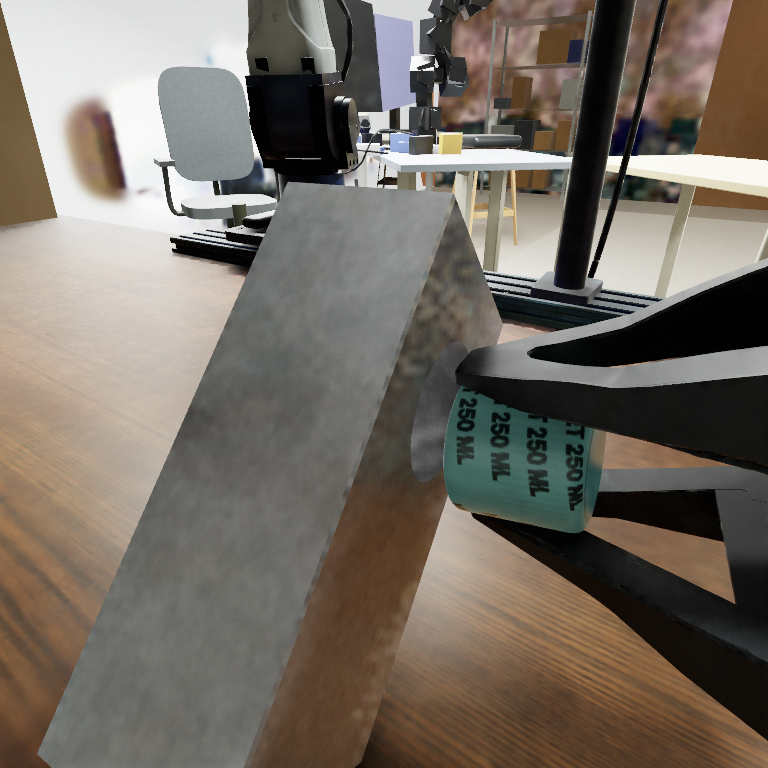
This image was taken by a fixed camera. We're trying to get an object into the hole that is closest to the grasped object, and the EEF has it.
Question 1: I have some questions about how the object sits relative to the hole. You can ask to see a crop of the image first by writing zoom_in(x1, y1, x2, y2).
zoom_in(370, 280, 660, 570)
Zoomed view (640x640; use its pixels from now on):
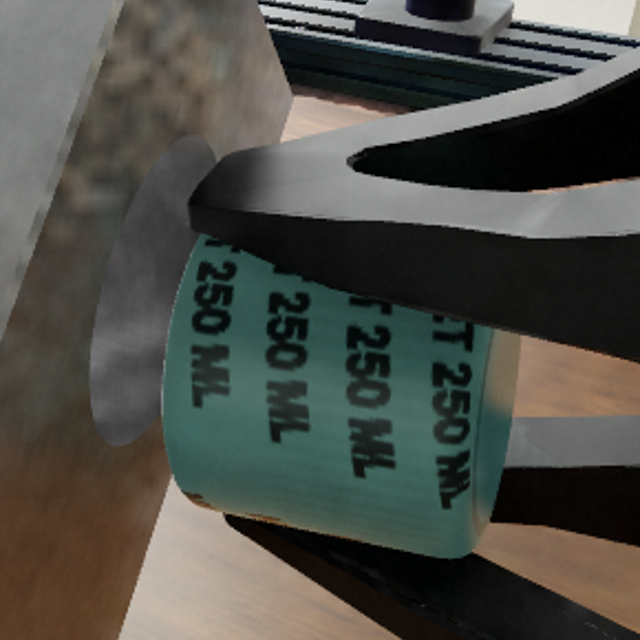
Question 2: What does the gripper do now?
Swing the object's rear end 6° down in the image and 5° away from the camera, pivoting on its leading end. Move the object 4 mm up in the image and 4 mm toward the camera. Then guide it straight in.
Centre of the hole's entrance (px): x=161, y=291
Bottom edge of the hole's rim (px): x=118, y=446
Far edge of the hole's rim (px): x=205, y=306
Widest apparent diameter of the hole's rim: 322 px
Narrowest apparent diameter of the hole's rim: 104 px
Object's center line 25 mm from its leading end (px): x=463, y=389
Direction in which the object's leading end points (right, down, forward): [-0.86, -0.11, 0.50]
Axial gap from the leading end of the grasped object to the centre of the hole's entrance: 6 mm
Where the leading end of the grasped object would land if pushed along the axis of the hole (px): x=163, y=332
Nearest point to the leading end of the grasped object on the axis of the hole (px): x=218, y=307
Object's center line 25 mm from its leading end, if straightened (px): x=459, y=418
